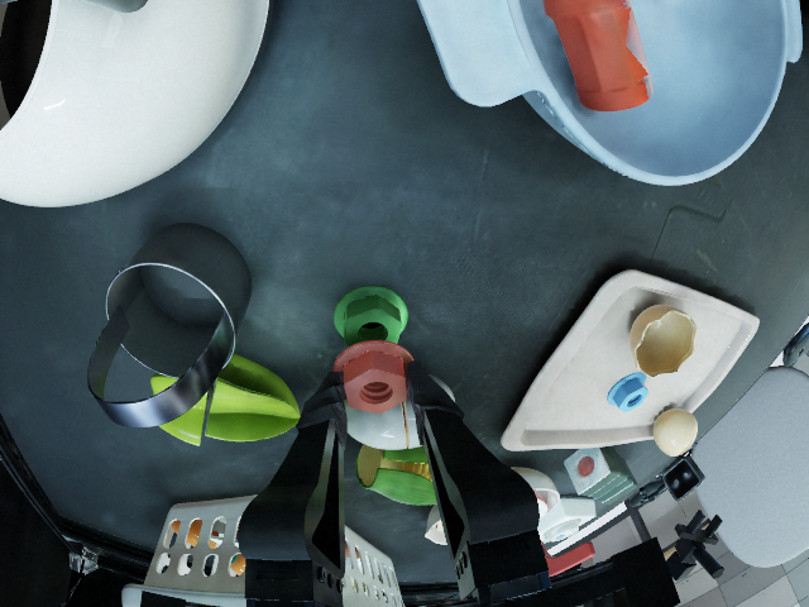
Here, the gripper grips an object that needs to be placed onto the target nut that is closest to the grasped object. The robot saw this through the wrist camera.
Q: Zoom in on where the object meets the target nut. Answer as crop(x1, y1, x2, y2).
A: crop(290, 270, 460, 440)
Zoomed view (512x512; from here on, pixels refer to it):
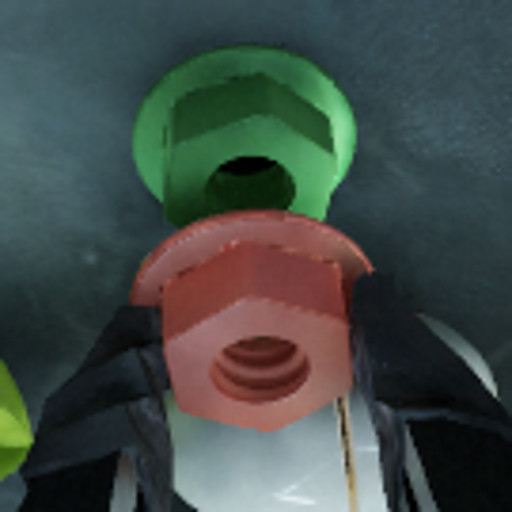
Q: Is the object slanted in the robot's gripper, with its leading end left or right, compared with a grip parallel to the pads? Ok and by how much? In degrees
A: Left, 1 degree
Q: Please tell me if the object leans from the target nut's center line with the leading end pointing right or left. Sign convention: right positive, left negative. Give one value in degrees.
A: 0
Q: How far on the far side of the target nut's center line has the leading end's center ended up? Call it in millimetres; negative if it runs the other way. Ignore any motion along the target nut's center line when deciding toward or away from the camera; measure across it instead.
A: 8.0
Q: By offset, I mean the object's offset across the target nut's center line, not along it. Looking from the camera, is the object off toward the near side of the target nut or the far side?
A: Far side
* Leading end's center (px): (253, 300)
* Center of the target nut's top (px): (249, 191)
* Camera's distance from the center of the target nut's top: 16.3 cm
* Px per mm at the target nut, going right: 7.0
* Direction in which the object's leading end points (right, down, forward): [-0.13, -0.57, 0.81]
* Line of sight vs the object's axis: 45 degrees
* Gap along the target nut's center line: 13.7 mm
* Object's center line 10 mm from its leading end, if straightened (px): (259, 353)
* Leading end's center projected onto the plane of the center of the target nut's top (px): (247, 233)
